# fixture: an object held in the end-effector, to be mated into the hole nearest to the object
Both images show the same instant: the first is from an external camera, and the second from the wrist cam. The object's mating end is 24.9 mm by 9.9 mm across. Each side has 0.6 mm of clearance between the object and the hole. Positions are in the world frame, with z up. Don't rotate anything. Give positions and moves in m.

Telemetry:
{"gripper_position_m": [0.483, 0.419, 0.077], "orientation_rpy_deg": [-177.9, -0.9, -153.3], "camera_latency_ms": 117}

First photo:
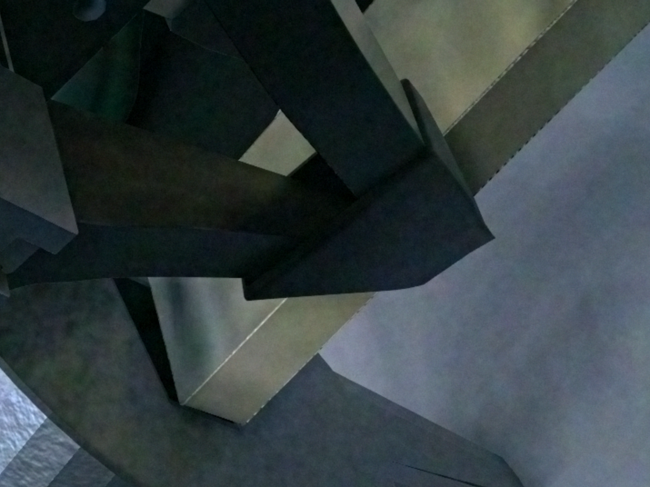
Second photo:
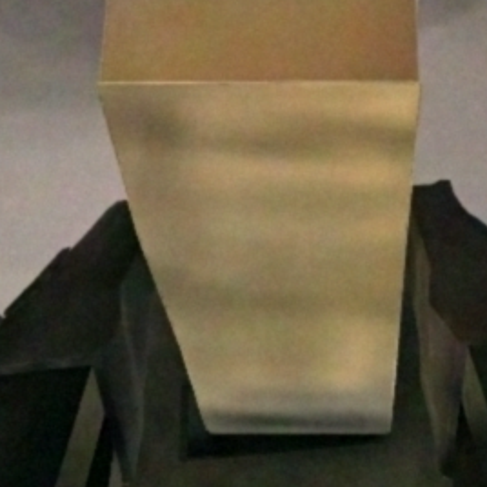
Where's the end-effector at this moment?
[0.483, 0.419, 0.077]
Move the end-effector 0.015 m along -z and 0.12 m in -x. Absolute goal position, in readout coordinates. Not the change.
[0.363, 0.419, 0.062]
